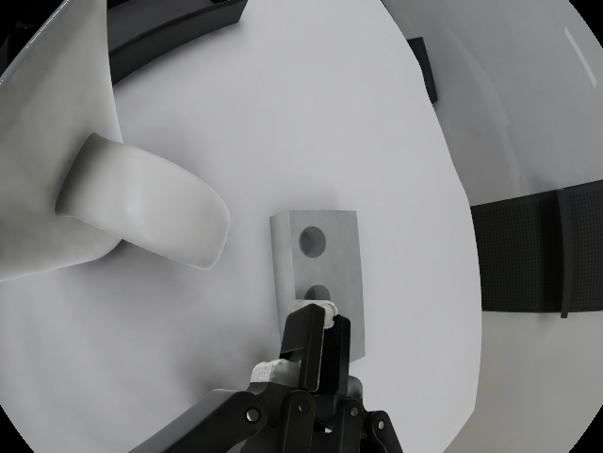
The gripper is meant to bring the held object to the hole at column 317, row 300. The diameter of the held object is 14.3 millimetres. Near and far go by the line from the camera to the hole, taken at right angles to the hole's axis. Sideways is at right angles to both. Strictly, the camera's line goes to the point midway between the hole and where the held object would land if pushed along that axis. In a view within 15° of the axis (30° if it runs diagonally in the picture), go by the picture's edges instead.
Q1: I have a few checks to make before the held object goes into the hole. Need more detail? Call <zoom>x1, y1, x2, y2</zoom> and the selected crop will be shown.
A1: <zoom>230, 260, 350, 380</zoom>
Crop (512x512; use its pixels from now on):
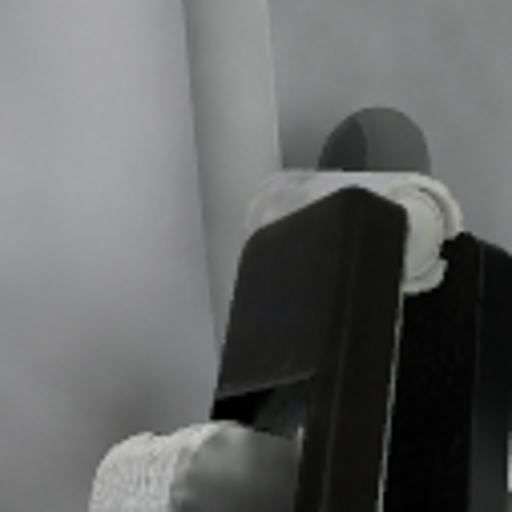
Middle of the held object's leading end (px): x=290, y=223
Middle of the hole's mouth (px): x=375, y=172
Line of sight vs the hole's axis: 34.2 degrees
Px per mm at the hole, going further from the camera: 6.0
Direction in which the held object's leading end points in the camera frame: [-0.49, 0.25, 0.83]
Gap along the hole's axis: 1.2 mm
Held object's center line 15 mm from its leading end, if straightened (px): x=351, y=246
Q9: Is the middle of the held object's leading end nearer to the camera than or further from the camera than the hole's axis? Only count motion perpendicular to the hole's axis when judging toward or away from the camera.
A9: Nearer
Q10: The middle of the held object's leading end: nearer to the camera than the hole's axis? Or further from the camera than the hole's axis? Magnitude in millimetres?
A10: 11.0 mm nearer
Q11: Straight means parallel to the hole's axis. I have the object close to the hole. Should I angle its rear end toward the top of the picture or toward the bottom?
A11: Bottom
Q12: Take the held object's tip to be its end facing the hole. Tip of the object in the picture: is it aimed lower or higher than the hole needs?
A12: lower
